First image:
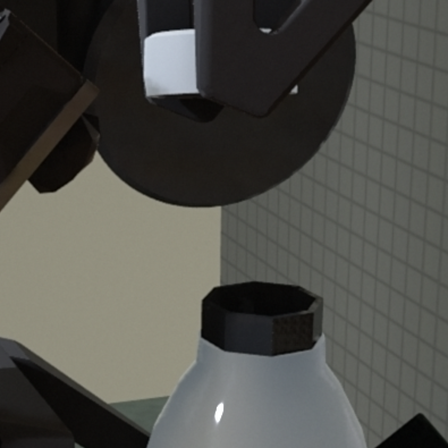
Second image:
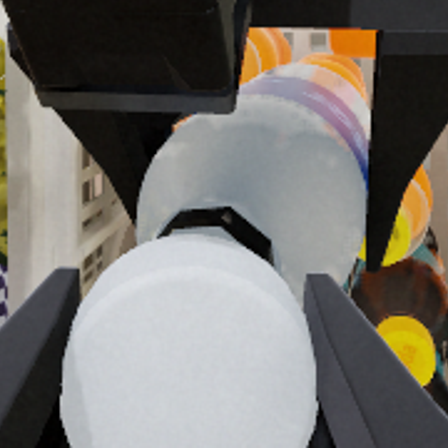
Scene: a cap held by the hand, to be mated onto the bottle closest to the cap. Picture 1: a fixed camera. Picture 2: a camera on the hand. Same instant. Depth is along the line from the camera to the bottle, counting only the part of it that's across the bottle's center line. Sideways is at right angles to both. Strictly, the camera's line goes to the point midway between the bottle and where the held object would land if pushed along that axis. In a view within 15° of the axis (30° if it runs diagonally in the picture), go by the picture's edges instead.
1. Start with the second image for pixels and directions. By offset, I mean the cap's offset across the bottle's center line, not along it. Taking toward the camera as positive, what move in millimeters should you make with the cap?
-9.1 mm

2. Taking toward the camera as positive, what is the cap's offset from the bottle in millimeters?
9.1 mm

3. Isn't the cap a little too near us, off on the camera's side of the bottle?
Yes

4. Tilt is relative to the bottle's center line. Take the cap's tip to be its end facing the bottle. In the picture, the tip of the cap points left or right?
left

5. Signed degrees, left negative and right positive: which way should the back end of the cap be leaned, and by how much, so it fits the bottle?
-12°

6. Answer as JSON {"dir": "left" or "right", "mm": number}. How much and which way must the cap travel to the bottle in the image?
{"dir": "left", "mm": 2.9}
